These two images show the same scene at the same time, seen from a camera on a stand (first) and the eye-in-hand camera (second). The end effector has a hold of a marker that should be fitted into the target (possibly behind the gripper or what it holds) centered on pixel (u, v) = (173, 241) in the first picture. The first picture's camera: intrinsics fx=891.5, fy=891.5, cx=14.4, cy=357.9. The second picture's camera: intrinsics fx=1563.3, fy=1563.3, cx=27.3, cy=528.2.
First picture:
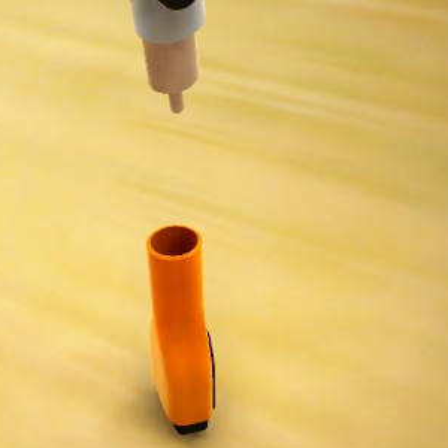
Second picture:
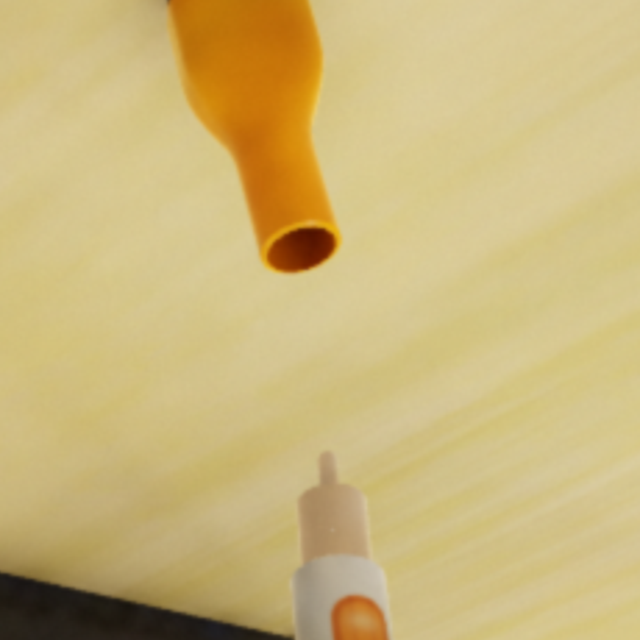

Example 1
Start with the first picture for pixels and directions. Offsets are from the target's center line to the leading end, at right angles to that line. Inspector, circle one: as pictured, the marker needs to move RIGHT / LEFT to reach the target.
Left

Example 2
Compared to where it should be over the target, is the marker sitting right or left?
right

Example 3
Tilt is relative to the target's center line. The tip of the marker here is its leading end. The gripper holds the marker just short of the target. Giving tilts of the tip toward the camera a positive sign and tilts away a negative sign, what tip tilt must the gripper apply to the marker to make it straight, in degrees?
+11°

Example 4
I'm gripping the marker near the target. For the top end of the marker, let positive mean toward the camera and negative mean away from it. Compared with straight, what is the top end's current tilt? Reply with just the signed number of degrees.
11

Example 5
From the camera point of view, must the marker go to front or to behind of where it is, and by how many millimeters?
To behind, 3 mm

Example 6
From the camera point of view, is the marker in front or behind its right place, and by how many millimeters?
In front, 3 mm

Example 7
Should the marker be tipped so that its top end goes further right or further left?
right
